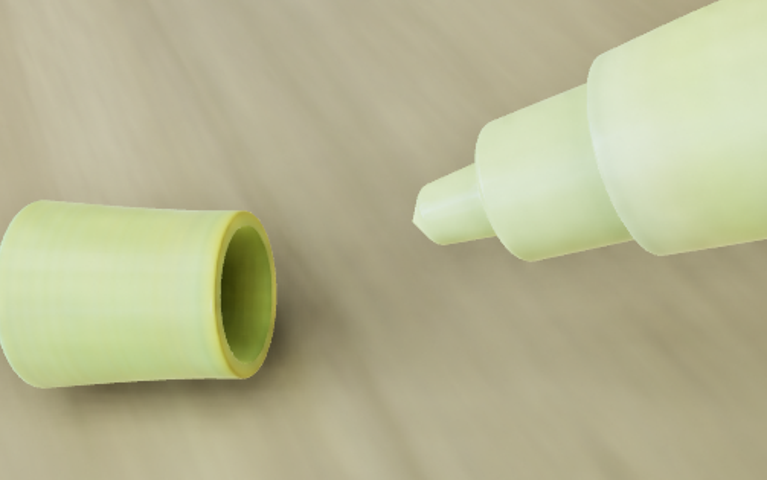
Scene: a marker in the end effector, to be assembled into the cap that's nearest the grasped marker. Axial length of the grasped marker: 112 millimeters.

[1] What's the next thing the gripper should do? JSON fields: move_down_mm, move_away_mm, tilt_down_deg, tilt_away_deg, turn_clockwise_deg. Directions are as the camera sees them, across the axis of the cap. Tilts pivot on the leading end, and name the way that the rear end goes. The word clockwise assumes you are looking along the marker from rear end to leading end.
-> {"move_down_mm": 6.3, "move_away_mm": 6.0, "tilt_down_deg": 14, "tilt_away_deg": 13, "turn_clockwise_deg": 0}

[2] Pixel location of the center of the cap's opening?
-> (247, 294)

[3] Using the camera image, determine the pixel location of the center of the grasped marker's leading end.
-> (412, 221)

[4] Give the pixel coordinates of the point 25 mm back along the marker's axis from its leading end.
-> (710, 130)

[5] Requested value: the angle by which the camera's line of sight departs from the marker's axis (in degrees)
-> 63.0 degrees

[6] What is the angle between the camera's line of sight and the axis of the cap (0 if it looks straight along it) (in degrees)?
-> 68.2 degrees

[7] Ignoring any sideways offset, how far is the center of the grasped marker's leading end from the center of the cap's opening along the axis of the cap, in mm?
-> 17.4 mm

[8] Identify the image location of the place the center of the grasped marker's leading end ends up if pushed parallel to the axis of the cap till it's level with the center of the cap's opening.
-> (221, 226)
